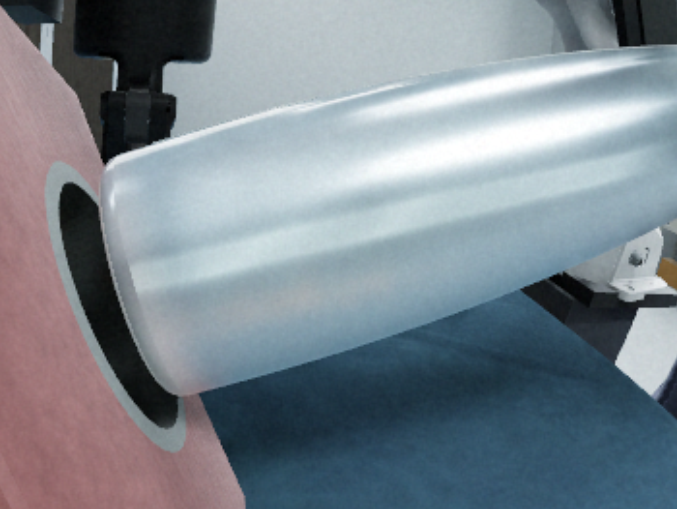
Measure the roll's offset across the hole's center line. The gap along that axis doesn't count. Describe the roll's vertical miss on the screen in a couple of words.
Too far up
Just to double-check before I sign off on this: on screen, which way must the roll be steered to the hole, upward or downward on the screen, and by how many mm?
Downward, 2.5 mm
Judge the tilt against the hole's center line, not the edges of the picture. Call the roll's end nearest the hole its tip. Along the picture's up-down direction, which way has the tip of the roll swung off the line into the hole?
Upward
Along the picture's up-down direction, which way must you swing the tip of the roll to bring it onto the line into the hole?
Downward
